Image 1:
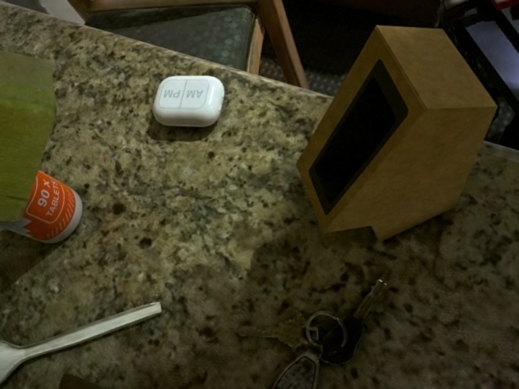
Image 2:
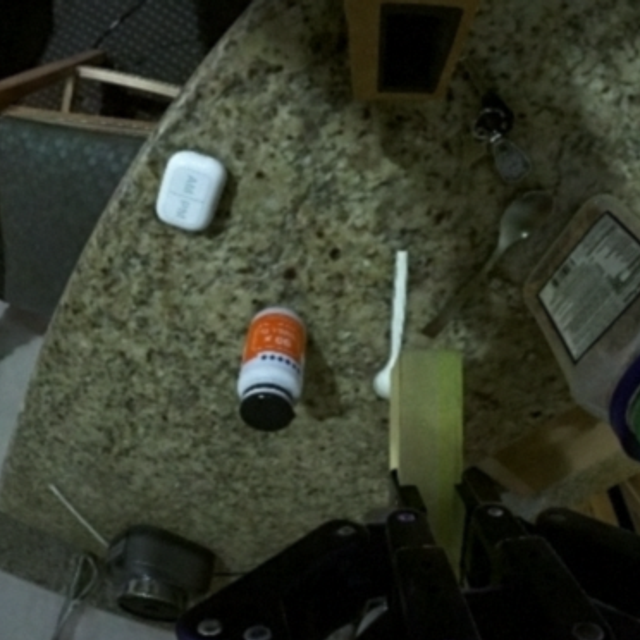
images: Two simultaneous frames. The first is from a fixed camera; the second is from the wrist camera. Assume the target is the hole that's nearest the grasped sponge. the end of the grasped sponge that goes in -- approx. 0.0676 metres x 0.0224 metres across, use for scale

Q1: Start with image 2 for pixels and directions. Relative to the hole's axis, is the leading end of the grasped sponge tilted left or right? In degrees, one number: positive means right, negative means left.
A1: -3
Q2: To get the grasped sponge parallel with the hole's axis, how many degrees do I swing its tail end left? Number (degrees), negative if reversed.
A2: 3
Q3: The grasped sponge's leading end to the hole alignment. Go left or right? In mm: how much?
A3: 0 mm
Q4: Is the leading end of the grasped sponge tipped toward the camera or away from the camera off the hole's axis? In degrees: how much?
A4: 16 degrees away
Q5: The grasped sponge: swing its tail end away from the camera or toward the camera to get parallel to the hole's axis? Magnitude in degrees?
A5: 16 degrees away
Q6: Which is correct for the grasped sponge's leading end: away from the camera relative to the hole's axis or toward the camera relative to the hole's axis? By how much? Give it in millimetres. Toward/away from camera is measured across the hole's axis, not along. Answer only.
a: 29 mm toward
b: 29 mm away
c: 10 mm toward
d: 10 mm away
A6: c
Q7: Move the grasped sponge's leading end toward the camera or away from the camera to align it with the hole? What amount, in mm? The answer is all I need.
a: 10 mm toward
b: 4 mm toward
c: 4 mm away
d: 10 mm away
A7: d
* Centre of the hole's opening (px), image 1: x=349, y=147
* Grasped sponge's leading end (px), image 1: x=37, y=150
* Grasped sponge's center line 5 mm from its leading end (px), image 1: x=21, y=149
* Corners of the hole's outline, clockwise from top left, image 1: x=373, y=75, x=398, y=119, x=330, y=206, x=314, y=167
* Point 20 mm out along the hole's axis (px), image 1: x=314, y=149
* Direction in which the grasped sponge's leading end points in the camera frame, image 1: [0.80, 0.04, 0.59]
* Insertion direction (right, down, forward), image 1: [0.92, -0.10, 0.38]
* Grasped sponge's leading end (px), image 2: x=420, y=360
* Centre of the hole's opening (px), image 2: x=413, y=55
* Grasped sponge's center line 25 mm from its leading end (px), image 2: x=421, y=421
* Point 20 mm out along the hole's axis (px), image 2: x=416, y=92
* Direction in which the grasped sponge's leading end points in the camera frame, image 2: [-0.01, -1.00, 0.02]
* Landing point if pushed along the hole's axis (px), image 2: x=411, y=45
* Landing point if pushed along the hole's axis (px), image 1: x=357, y=132
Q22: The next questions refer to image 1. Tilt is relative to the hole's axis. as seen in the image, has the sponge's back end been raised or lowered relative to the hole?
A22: it's been raised.
